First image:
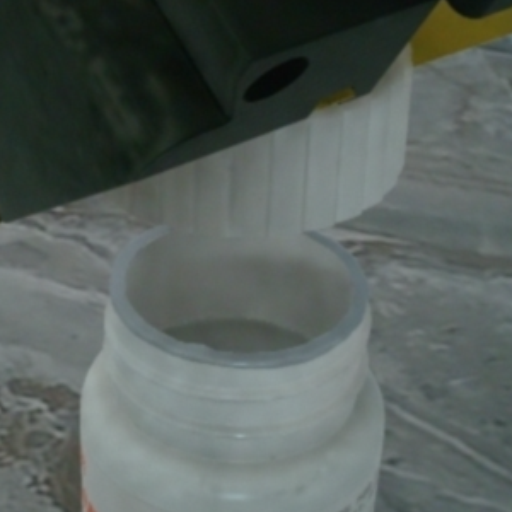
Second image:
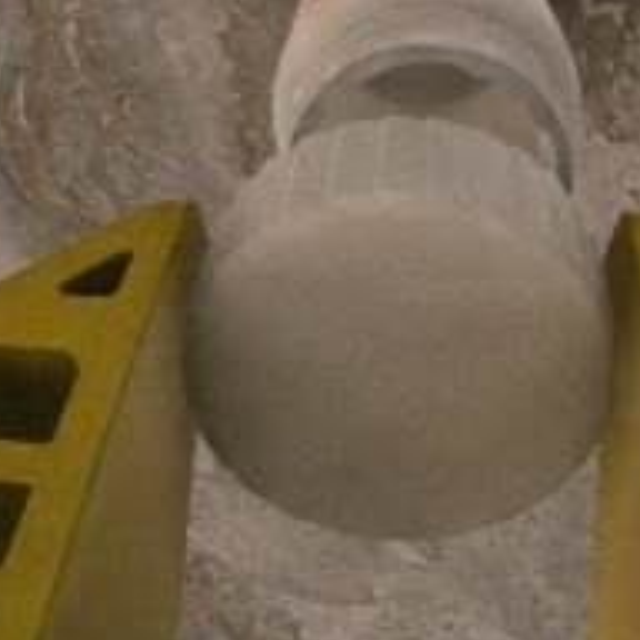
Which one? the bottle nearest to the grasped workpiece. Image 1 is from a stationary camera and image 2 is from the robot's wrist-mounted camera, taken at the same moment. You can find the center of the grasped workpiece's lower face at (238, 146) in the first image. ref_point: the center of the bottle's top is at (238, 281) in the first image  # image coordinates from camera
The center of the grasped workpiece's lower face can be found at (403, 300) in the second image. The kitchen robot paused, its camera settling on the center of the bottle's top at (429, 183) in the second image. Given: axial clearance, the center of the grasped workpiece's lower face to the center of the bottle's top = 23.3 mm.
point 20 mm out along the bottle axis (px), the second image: (431, 268)
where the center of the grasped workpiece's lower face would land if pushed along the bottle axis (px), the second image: (405, 197)
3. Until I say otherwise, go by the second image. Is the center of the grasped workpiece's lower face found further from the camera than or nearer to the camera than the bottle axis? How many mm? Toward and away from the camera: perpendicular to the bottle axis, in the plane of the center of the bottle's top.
further, 1.9 mm
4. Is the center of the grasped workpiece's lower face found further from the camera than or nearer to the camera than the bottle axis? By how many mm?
further, 1.9 mm
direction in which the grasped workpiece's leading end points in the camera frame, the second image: [0.14, -0.46, 0.88]
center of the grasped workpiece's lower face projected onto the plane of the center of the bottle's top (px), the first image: (230, 295)
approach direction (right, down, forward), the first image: [0.00, 0.85, 0.53]
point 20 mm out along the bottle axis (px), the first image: (245, 155)
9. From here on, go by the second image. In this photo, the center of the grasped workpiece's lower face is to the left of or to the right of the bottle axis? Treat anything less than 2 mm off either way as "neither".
left
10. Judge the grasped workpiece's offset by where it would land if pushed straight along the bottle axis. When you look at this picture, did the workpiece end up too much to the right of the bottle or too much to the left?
left
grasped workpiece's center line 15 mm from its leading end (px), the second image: (398, 390)
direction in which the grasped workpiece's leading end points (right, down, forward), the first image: [0.01, 0.84, 0.54]
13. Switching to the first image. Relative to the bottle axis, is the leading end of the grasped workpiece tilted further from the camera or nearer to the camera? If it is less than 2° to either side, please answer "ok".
ok
